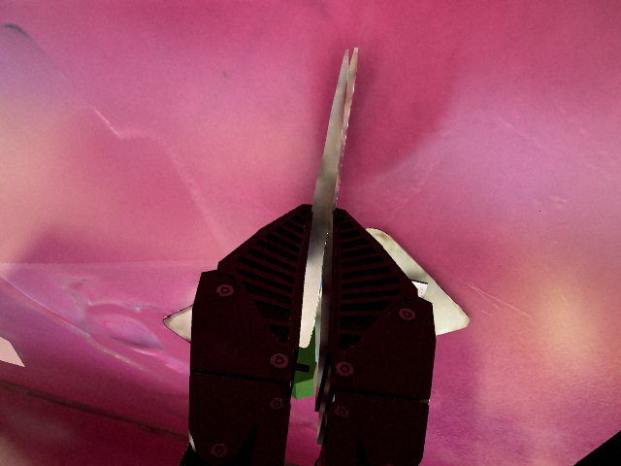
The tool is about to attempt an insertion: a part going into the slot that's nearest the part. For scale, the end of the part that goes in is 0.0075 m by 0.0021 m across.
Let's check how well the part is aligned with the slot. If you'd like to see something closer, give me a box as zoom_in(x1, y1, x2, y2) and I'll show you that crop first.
zoom_in(250, 290, 350, 390)
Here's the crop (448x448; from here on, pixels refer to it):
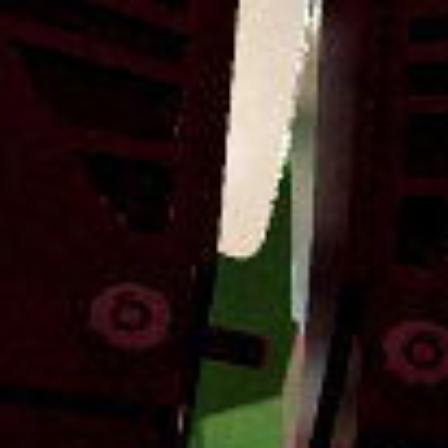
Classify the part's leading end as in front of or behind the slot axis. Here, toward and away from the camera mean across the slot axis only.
Behind
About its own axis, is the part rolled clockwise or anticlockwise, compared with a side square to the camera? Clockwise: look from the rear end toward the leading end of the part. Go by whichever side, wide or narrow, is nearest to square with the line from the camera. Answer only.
Clockwise
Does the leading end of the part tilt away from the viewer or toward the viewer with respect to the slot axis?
Toward
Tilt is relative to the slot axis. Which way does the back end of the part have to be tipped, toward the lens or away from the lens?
Toward the lens
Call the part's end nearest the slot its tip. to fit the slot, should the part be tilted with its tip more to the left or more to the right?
right
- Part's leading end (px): (224, 245)
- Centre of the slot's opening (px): (222, 344)
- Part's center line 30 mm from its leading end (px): (259, 51)
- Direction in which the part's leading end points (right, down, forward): [-0.12, 0.73, 0.68]
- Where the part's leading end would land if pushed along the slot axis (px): (230, 324)
